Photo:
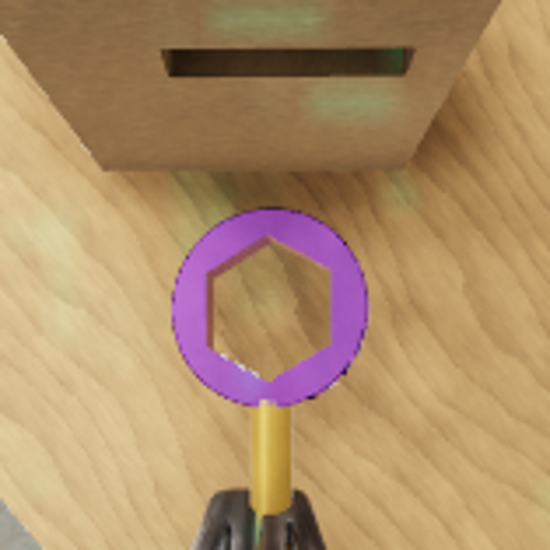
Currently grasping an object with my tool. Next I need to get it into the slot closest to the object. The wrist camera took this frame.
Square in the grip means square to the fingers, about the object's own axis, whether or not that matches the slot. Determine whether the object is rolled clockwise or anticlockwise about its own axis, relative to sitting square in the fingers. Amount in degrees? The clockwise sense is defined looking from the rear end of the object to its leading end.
7.5 degrees anticlockwise
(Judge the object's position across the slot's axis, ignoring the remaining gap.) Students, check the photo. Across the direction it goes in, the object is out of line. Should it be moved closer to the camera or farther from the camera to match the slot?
Closer
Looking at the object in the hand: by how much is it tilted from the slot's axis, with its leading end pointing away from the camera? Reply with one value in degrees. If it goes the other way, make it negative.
0.7
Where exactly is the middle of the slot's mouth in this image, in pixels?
(286, 63)
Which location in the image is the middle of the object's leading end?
(270, 211)
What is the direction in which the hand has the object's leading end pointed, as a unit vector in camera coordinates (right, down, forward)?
[0.00, -1.00, -0.06]
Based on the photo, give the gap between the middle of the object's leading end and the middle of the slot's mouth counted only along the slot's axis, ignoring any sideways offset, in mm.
12.6
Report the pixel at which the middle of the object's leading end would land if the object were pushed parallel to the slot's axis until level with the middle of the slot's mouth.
(271, 96)
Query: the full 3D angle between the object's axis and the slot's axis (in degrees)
0.8
